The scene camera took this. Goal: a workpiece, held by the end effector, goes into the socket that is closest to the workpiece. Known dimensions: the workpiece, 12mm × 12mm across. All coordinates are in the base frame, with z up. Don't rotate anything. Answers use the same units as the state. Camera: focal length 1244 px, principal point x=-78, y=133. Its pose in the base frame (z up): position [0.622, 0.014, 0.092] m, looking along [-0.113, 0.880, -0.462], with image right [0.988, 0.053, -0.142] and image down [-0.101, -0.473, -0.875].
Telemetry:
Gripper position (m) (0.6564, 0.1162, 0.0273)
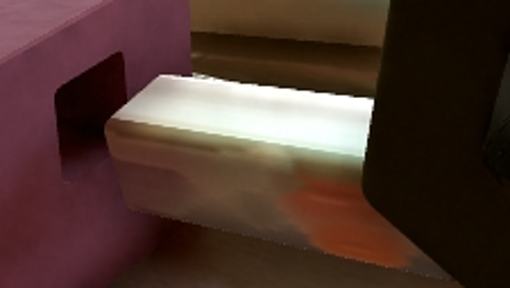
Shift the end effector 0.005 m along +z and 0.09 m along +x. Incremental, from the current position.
(0.0900, 0.0000, 0.0050)
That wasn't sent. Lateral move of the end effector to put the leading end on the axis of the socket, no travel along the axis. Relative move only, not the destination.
(-0.0010, -0.0011, 0.0022)
